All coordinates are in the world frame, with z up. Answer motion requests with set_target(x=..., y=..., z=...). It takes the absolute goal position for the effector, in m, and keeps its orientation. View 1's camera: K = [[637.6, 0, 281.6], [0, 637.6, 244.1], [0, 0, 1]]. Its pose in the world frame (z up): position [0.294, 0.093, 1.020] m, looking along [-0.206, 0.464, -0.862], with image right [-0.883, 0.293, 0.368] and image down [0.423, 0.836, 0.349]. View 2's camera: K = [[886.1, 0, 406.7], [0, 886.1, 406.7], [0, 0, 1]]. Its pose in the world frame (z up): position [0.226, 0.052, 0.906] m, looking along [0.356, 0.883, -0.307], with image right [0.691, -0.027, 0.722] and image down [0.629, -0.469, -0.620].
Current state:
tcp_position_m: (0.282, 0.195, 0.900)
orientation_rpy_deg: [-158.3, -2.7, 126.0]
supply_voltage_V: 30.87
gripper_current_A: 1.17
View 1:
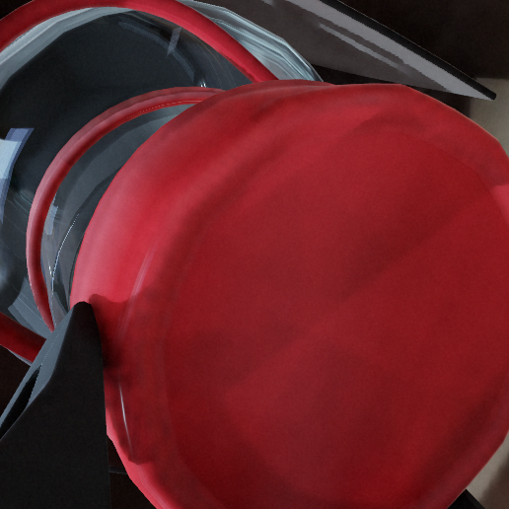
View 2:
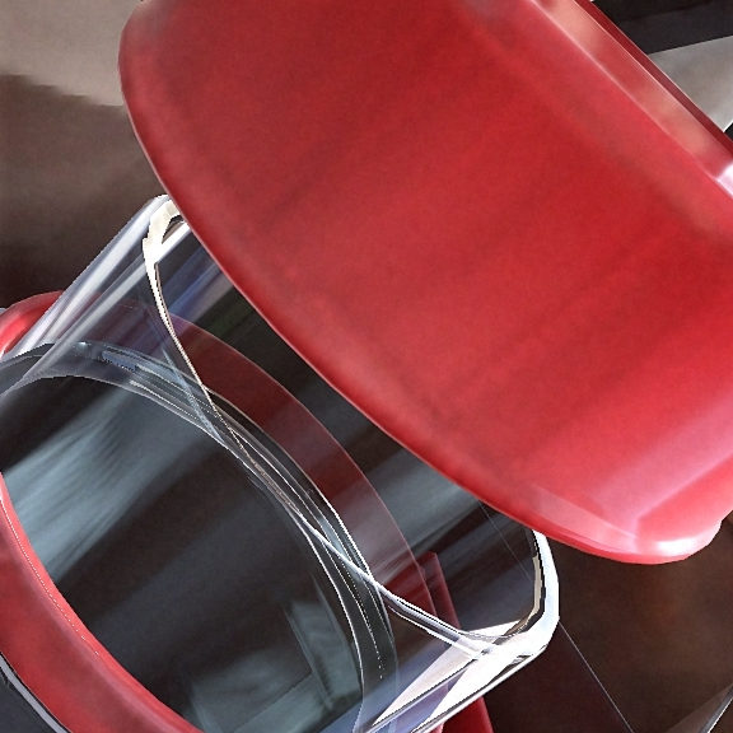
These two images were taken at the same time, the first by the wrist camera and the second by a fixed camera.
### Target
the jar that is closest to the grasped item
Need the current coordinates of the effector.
(0.282, 0.195, 0.900)
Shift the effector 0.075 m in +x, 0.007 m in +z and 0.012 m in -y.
set_target(x=0.357, y=0.183, z=0.907)
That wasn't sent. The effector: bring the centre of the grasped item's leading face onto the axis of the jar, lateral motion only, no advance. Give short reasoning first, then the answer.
Now at (0.282, 0.195, 0.900)
Move by (0.012, 0.006, 0.000)
x: 0.282 + 0.012 = 0.294
y: 0.195 + 0.006 = 0.201
z: 0.900 + 0.000 = 0.900
Answer: set_target(x=0.294, y=0.201, z=0.900)
